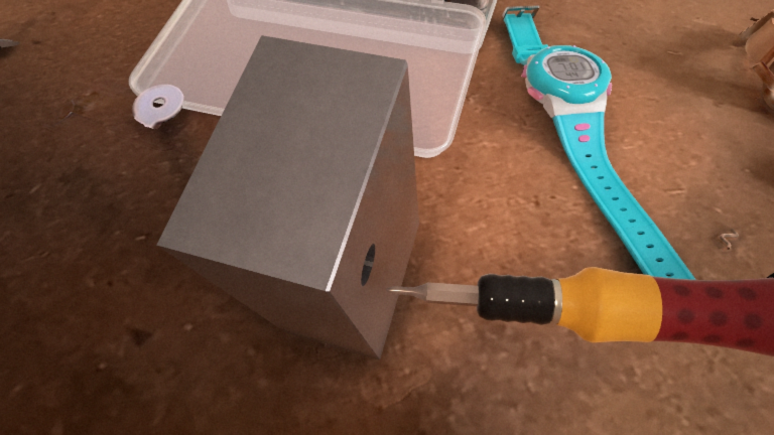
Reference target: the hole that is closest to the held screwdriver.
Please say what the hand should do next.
Tilt the held screwdriver's back end 10.6 deg down in the image and 3.6 deg closer to the camera, pivoting on its leading end. Move the held screwdriver 0.4 cm up in the image and 0.2 cm farther from the camera. Then guide it straight in.

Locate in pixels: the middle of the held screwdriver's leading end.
[386, 289]

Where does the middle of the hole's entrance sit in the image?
[368, 264]

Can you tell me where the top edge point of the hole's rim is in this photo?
[374, 243]

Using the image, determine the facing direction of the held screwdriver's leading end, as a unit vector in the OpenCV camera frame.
[-0.99, -0.05, 0.10]

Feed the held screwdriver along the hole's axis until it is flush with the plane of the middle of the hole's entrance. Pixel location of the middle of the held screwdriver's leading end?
[362, 283]

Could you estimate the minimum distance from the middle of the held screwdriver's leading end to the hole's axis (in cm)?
0.5

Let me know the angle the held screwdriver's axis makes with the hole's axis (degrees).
11.2
